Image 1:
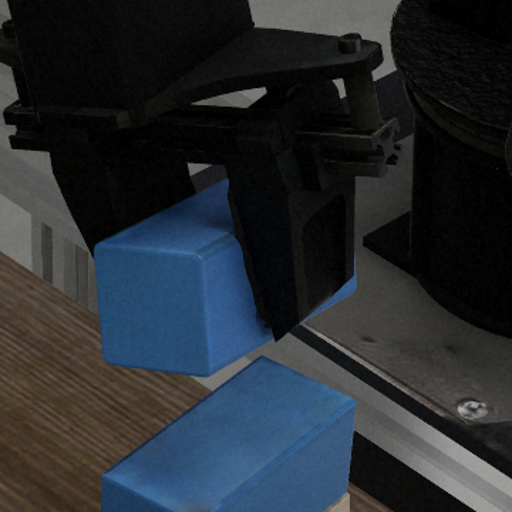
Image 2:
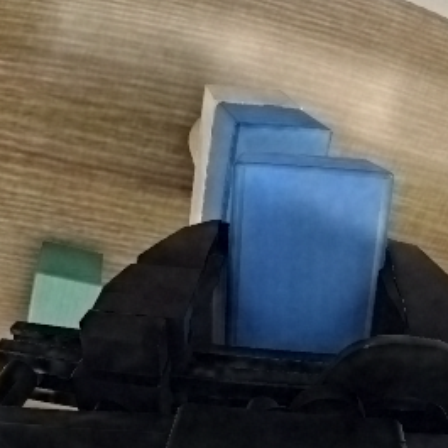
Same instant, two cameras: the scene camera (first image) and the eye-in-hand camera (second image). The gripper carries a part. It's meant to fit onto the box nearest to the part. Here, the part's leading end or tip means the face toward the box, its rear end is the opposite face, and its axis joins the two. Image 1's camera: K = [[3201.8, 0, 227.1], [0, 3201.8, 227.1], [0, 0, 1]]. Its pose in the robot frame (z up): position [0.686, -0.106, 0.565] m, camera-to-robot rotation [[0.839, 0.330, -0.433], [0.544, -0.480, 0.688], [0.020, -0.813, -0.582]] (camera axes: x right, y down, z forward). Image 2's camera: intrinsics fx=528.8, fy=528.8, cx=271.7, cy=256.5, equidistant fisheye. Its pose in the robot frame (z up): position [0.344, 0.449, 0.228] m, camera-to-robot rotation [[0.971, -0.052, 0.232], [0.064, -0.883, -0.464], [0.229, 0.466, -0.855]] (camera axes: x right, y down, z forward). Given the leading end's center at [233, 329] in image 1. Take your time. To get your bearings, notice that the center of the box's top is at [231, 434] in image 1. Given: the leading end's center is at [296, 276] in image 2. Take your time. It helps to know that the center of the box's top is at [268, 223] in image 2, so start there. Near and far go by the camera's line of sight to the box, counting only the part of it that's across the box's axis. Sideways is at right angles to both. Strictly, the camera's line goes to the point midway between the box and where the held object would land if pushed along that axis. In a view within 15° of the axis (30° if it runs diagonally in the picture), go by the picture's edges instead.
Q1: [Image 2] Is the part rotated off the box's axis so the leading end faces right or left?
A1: Right
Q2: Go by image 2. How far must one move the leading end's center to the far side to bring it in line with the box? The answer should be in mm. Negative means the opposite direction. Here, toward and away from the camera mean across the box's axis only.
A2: 0
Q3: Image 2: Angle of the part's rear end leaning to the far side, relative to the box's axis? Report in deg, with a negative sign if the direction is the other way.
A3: -18
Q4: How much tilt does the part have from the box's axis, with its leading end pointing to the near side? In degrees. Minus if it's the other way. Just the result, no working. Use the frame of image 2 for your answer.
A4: -18
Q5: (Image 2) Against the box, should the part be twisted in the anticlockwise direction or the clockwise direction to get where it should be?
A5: clockwise
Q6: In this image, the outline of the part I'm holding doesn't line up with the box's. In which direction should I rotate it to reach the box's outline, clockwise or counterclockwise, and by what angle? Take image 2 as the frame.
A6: Clockwise, 5°.
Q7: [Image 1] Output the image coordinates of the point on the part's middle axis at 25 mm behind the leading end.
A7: [221, 224]
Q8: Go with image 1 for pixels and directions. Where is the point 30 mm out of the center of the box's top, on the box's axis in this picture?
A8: [234, 332]
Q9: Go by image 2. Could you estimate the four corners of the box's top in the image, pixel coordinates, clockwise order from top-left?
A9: [234, 118], [335, 130], [296, 309], [208, 307]
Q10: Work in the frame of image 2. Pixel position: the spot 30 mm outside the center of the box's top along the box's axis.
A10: [295, 272]
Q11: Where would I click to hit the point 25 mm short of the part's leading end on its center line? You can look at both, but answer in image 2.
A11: [296, 315]
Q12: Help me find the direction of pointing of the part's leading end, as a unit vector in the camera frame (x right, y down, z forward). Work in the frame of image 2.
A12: [0.04, -0.28, 0.96]
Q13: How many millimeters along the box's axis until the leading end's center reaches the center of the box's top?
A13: 31 mm
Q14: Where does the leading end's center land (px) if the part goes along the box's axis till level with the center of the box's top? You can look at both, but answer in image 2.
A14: [268, 223]
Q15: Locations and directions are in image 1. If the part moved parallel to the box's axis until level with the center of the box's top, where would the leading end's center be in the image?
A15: [230, 435]
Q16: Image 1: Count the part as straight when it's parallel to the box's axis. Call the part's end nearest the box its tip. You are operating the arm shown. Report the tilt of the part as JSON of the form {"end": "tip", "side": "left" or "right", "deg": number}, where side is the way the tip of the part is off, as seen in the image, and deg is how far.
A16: {"end": "tip", "side": "right", "deg": 7}
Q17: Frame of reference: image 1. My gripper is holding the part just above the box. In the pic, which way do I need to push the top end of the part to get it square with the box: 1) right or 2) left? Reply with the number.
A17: 1
